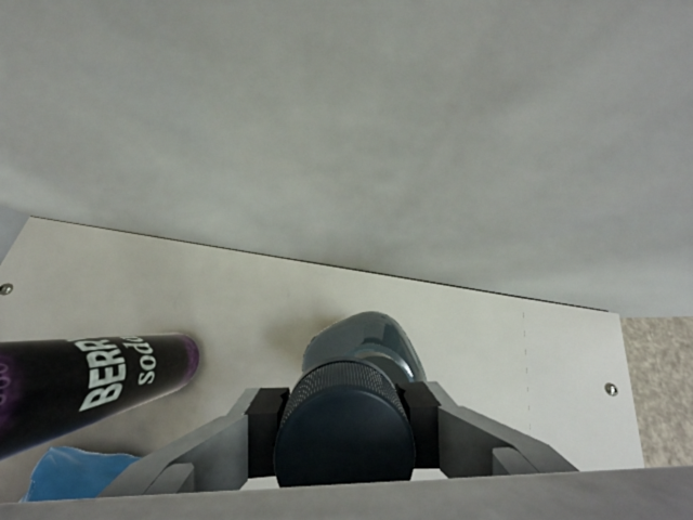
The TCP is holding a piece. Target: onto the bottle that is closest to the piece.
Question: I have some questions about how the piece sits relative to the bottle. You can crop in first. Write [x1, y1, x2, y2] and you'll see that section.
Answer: [230, 260, 490, 520]
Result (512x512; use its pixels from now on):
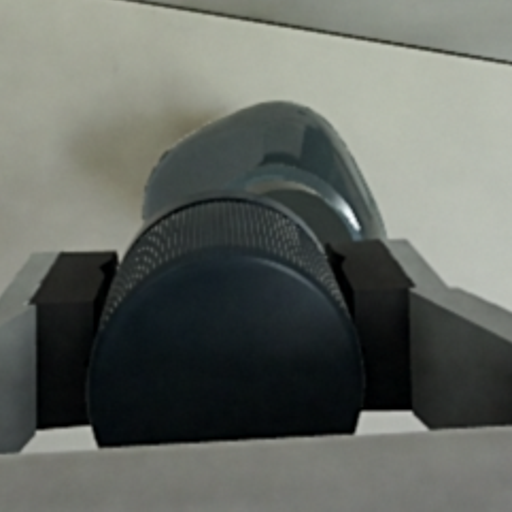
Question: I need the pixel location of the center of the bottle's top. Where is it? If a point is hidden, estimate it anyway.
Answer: (290, 280)
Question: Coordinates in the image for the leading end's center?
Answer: (223, 300)
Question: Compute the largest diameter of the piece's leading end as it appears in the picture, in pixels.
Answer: 226
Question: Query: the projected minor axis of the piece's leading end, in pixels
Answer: 218
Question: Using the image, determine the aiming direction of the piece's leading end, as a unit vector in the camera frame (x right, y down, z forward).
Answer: [-0.04, 0.01, 1.00]
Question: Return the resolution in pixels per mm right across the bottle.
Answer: 5.2
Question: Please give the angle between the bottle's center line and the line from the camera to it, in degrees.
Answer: 18
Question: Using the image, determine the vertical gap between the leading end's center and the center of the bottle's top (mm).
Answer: 7
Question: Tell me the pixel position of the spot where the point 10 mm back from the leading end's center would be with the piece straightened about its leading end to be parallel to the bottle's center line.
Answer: (224, 324)
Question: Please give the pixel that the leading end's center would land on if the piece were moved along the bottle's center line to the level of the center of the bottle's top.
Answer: (222, 286)
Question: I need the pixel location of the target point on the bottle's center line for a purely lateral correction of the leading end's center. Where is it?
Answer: (297, 293)
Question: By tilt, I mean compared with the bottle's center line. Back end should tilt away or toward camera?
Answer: toward
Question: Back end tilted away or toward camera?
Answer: away
